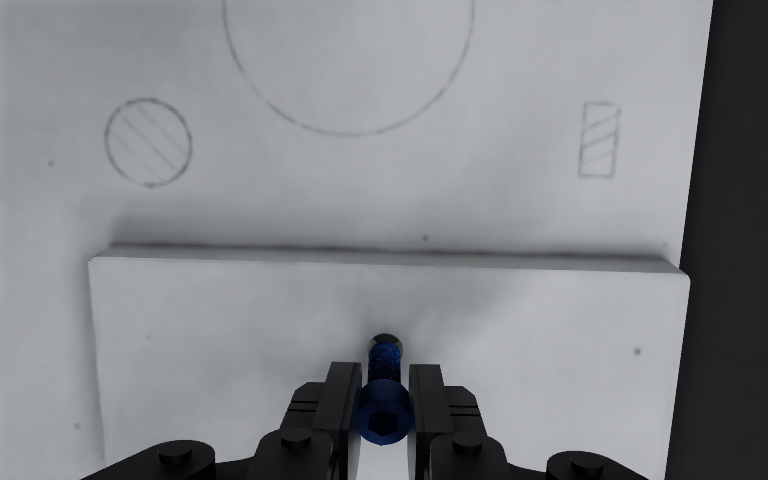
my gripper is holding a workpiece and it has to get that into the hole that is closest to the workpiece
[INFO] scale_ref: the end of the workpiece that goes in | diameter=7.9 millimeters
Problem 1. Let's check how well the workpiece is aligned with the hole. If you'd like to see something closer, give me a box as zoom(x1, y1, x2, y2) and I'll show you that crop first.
zoom(320, 310, 460, 450)
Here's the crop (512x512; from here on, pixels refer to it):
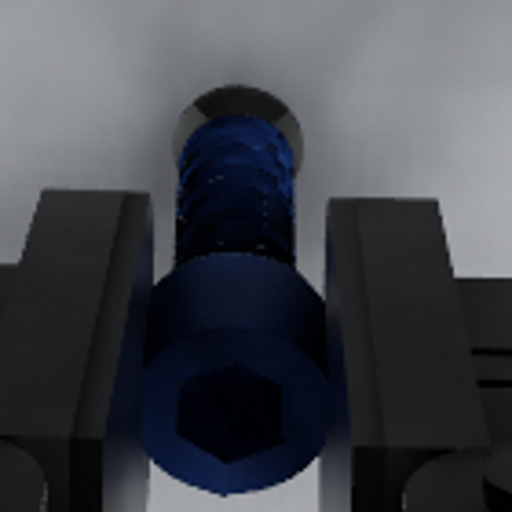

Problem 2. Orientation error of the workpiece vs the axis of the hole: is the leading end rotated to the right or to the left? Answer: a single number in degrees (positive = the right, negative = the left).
-2

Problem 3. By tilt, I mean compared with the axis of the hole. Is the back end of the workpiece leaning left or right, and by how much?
Right, 2°

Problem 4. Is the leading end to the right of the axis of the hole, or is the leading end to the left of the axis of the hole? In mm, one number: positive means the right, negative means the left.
0.0

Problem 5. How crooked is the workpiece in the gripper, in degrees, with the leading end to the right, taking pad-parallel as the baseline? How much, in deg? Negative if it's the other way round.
-1

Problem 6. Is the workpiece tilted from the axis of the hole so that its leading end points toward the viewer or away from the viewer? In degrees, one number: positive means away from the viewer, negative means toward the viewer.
-9

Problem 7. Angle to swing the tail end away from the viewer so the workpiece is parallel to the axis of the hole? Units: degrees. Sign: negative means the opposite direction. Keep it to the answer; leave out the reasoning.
-9
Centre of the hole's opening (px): [237, 147]
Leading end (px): [236, 159]
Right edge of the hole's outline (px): [302, 152]
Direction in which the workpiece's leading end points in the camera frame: [0.01, -0.39, 0.92]
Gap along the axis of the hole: 1.9 mm
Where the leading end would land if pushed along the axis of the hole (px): [237, 148]
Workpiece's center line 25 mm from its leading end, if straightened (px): [223, 325]
